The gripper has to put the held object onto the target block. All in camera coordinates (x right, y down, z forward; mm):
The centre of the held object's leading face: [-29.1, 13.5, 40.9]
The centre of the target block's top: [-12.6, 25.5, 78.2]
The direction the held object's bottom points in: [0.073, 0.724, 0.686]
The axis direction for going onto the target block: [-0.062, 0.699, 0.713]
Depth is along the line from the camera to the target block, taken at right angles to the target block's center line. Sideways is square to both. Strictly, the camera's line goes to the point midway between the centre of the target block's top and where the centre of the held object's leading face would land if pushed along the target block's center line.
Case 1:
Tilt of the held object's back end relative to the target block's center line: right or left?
left

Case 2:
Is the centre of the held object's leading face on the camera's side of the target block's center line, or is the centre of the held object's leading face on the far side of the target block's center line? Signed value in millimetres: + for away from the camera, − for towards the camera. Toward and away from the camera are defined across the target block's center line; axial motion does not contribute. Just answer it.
-5

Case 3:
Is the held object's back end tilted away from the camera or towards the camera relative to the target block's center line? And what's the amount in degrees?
5.9 deg away

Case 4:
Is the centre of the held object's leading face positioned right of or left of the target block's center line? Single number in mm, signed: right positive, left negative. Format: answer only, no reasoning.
-25
